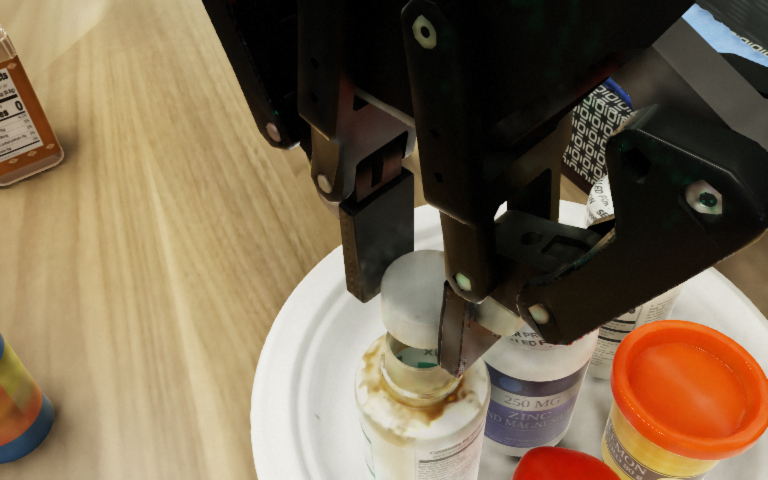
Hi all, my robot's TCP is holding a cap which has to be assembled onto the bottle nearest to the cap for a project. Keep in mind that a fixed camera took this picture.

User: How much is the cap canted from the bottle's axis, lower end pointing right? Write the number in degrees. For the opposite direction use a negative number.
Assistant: 0
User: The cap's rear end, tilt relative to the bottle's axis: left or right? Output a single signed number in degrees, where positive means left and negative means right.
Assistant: 0
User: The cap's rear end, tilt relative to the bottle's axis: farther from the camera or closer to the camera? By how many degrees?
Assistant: Closer, 1 degree
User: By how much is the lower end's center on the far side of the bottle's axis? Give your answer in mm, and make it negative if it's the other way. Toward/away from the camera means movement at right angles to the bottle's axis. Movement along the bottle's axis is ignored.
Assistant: +3.4
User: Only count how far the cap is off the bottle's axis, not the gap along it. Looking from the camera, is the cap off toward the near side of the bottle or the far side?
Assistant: Far side
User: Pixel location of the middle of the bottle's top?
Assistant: (422, 339)
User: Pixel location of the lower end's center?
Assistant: (428, 309)
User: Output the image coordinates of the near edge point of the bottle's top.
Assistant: (421, 371)
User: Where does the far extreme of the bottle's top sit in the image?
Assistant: (422, 310)
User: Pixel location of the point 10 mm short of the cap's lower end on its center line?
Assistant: (429, 287)
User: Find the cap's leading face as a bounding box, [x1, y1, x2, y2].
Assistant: [380, 273, 476, 350]
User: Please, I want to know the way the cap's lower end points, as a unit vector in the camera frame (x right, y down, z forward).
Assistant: [0.03, 0.68, 0.73]
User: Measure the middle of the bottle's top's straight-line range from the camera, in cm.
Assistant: 20.1 cm
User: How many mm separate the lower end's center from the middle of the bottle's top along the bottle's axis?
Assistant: 9.7 mm
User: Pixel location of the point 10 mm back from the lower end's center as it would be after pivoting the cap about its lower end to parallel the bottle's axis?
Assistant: (429, 287)
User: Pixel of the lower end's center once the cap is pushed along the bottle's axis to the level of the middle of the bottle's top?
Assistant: (427, 330)
